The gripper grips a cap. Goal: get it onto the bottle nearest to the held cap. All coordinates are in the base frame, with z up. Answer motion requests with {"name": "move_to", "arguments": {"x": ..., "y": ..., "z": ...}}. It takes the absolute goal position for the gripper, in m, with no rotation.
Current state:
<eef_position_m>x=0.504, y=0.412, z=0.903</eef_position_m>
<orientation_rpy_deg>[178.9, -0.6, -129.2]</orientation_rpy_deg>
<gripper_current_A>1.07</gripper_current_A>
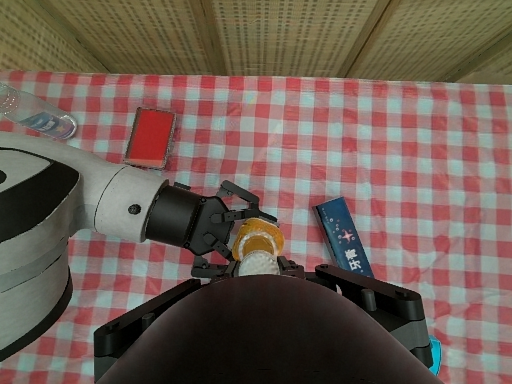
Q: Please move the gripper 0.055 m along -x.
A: {"name": "move_to", "arguments": {"x": 0.449, "y": 0.412, "z": 0.903}}
